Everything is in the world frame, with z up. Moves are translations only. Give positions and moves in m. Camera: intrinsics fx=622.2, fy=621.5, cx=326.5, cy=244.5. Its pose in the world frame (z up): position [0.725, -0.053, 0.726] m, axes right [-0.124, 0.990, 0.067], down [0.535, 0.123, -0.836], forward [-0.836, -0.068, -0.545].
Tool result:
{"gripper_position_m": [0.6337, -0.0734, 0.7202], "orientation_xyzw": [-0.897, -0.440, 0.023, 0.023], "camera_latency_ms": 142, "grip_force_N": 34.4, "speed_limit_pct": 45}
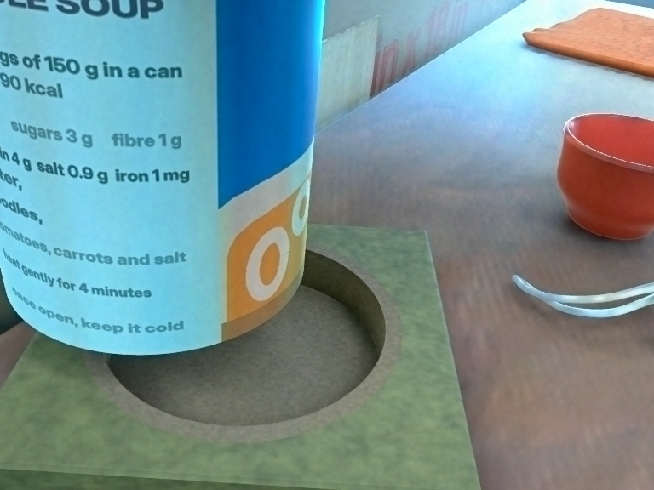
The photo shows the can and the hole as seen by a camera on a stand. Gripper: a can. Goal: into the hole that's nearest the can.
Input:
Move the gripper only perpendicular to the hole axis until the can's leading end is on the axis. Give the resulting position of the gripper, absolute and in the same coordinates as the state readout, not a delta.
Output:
[0.6350, -0.0542, 0.7202]
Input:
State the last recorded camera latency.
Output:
142 ms
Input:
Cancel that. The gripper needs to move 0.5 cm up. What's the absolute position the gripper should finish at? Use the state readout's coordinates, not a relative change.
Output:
[0.6337, -0.0734, 0.7252]
